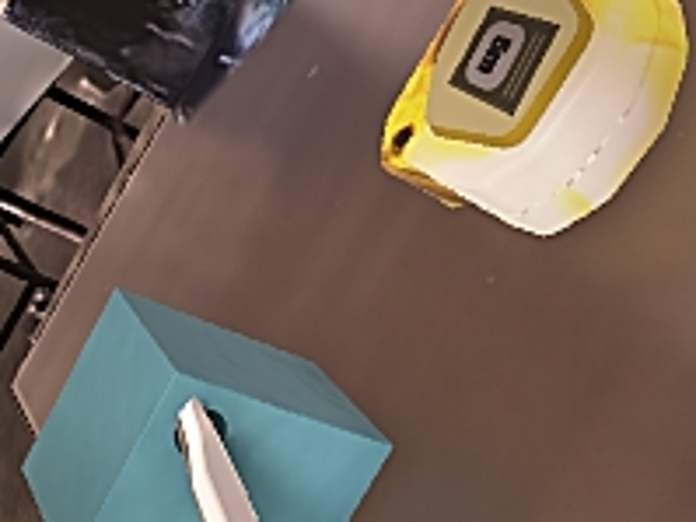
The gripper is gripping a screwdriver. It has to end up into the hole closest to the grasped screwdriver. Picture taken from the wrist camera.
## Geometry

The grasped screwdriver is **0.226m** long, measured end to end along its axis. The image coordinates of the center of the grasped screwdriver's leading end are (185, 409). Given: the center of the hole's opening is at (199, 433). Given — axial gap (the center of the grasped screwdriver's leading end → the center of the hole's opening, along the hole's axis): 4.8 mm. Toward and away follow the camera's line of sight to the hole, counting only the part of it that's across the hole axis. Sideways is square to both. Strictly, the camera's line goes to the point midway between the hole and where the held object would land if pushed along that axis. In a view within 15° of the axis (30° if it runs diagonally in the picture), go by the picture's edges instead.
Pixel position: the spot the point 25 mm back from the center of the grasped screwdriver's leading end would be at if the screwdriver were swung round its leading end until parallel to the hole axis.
(240, 487)
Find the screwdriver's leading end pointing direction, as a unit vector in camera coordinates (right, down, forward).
[-0.23, -0.43, 0.88]
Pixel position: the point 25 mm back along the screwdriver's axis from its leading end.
(219, 500)
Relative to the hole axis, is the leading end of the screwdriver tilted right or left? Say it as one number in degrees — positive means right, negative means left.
9
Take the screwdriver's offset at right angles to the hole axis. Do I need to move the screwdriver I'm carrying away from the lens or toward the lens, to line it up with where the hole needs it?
I need to move it away from the lens.
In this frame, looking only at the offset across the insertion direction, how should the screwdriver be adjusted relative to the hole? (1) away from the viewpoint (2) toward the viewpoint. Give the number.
1
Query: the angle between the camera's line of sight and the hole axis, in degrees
37°
